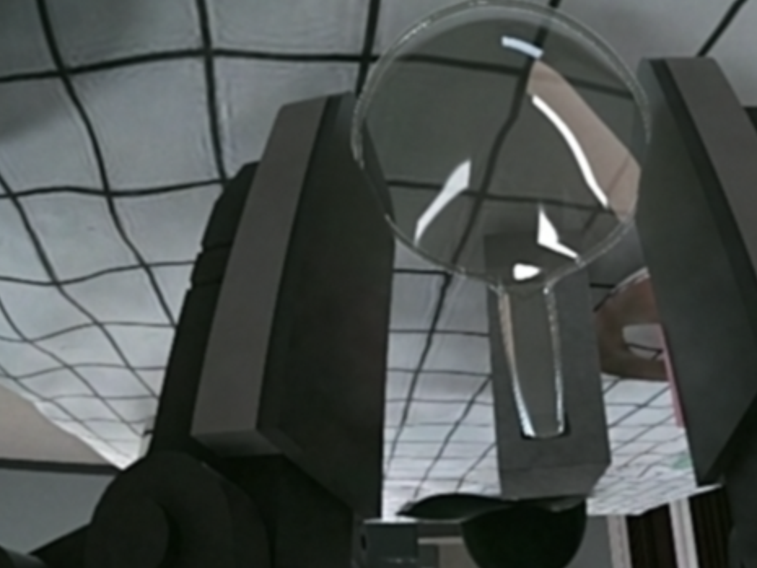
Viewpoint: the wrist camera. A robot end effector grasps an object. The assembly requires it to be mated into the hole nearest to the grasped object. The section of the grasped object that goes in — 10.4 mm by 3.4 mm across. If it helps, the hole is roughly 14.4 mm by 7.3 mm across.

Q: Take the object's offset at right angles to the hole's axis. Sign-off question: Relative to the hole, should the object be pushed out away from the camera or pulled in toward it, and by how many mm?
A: Out away from the camera, 3.1 mm
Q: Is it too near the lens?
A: Yes
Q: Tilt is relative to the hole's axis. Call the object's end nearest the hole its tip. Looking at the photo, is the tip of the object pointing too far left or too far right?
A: It's pointing too far right.
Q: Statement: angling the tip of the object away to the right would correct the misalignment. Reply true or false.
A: false
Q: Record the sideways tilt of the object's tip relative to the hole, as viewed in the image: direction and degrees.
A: Right, 5°
